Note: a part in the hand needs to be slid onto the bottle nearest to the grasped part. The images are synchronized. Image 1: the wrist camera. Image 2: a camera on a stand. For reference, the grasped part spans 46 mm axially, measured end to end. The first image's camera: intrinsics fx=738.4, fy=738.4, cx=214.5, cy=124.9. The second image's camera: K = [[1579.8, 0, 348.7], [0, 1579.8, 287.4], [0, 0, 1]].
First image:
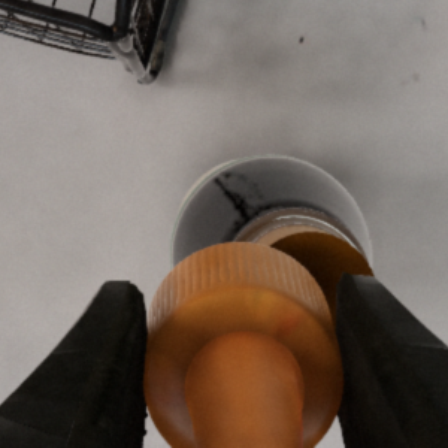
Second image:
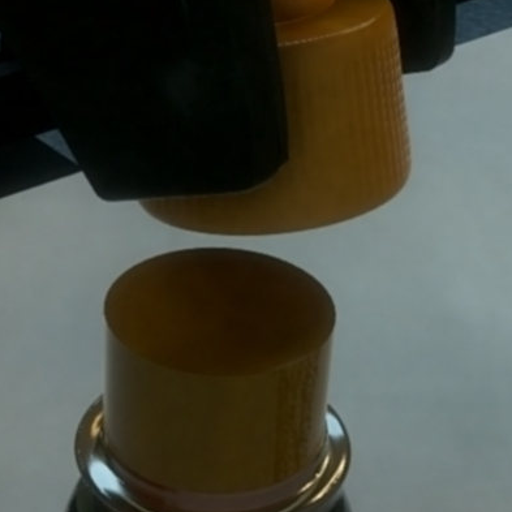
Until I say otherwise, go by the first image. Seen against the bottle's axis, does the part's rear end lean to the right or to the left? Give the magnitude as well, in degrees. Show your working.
Leading end at [238, 328]
30 mm back along its center line: [247, 423]
If it were straight, that would be at [253, 378]
The difference has a component of 5.4 px to the left
At about 7.6 px/mm, that's 5.4 / 7.6 = 0.7 mm
Its rear end leans asin(0.7 / 30) = 1° that way, so its leading end points to the right
=> left, 1 deg
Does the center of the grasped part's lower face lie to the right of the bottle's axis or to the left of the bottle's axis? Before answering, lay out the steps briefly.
Leading end at [238, 328], bottle at [311, 300]
Gap along the axis ≈ 8.7 mm
Pushed straight on, it lands at [235, 318]
Its miss has a component of 75.8 px to the left
Scale that way ≈ 5.42 px/mm
Offset = 75.8 / 5.42 = 14.0 mm
=> left
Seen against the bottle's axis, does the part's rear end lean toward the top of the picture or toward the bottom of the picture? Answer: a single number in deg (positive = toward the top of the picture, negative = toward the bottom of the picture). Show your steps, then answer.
Leading end at [238, 328]
30 mm back along its center line: [247, 423]
If it were straight, that would be at [253, 378]
The difference has a component of 46.3 px toward the bottom of the picture
At about 7.77 px/mm, that's 46.3 / 7.77 = 6.0 mm
Its rear end leans asin(6.0 / 30) = 12° that way, so its leading end points toward the top of the picture
=> -12
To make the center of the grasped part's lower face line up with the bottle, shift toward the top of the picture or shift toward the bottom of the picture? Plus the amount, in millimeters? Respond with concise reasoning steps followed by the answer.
Leading end at [238, 328], bottle at [311, 300]
Gap along the axis ≈ 8.7 mm
Pushed straight on, it lands at [235, 318]
Its miss has a component of 17.7 px toward the bottom of the picture
Scale that way ≈ 5.51 px/mm
Offset = 17.7 / 5.51 = 3.2 mm
=> up, 3.2 mm
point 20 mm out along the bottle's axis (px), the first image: [331, 323]
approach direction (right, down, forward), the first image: [-0.03, 0.06, 1.00]
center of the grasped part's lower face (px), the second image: [273, 181]
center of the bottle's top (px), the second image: [220, 307]
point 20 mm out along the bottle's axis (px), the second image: [228, 144]
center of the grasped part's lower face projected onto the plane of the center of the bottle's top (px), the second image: [269, 246]
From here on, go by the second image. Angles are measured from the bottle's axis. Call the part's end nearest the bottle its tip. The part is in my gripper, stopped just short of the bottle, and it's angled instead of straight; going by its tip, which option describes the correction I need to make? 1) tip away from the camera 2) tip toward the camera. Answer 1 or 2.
1
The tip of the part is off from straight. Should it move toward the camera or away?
away
